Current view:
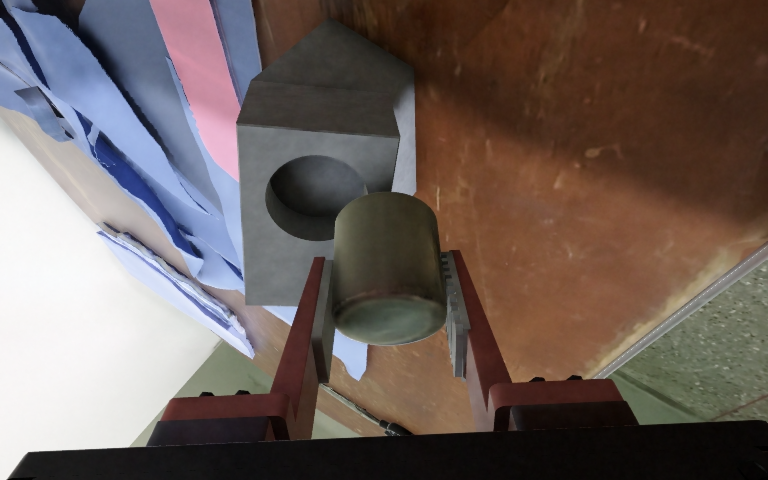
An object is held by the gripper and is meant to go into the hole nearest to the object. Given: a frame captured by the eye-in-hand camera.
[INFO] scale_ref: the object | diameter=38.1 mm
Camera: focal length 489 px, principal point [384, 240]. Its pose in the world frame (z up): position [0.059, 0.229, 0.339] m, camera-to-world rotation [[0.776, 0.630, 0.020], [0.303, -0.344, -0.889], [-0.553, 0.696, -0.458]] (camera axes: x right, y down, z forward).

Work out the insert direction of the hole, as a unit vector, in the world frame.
[-0.44, -0.52, -0.73]
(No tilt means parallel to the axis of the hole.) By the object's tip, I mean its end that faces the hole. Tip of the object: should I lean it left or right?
Left.
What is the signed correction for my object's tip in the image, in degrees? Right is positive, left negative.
-4°
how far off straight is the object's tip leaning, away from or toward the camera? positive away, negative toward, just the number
-15°
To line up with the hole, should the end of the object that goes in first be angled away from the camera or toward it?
away
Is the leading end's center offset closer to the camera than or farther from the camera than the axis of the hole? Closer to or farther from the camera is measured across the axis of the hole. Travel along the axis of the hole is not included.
Farther
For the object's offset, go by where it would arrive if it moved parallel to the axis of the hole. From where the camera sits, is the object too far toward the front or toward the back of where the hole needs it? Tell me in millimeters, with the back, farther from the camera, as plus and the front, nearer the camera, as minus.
+6 mm
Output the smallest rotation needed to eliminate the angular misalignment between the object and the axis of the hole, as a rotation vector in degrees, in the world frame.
[-13, -1, 8]
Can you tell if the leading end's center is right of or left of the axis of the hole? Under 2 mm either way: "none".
Right
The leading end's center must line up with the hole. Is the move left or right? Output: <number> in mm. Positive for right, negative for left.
-25
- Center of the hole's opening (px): [317, 200]
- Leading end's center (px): [386, 224]
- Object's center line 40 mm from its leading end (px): [389, 319]
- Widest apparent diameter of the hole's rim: 103 px
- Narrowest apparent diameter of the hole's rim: 86 px
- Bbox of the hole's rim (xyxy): [265, 155, 368, 240]
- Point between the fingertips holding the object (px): [388, 277]
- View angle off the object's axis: 51 deg
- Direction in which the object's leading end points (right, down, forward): [-0.03, -0.79, 0.61]
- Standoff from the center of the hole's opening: 9 mm
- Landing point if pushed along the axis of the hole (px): [383, 210]
